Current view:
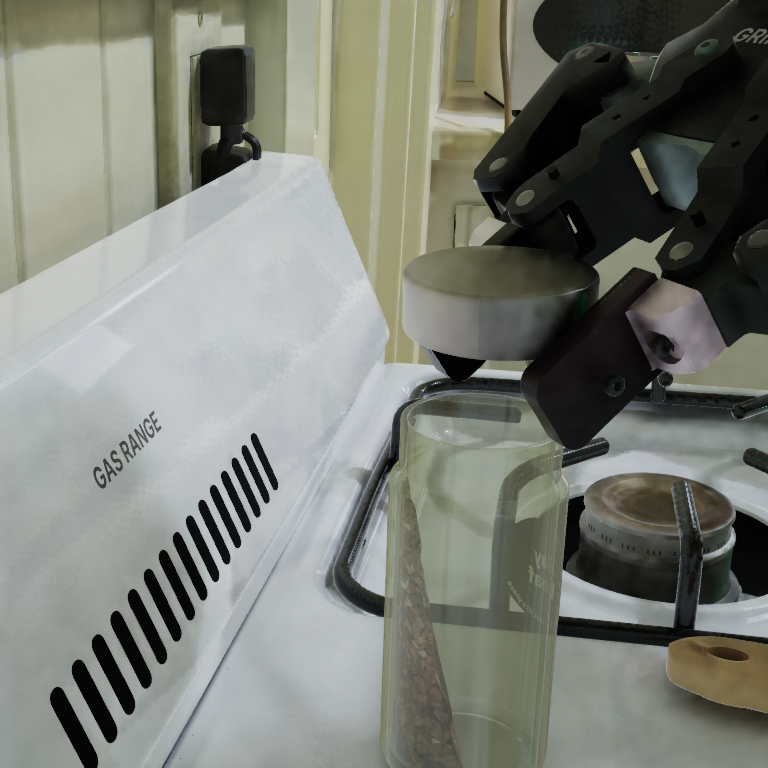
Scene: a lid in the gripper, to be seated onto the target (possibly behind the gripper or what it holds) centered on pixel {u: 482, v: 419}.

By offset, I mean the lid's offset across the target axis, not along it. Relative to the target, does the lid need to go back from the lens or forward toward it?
Forward toward the lens, 1.8 mm.

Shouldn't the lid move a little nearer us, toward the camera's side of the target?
Yes

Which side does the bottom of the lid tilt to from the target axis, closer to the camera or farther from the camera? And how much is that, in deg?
farther, 2°

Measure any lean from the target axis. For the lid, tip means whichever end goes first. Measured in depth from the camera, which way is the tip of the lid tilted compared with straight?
Away from the camera

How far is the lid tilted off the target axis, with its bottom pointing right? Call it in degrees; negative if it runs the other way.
1

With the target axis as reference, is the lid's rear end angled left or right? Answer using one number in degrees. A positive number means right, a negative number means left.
-1

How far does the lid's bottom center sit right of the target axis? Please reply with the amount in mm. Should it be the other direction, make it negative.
2.6

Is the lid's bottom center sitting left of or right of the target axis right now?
right
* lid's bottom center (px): x=498, y=329
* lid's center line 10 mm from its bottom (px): x=500, y=286
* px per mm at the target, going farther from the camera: 1.5
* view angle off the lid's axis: 71°
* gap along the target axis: 21.3 mm
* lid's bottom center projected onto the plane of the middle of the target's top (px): x=493, y=417
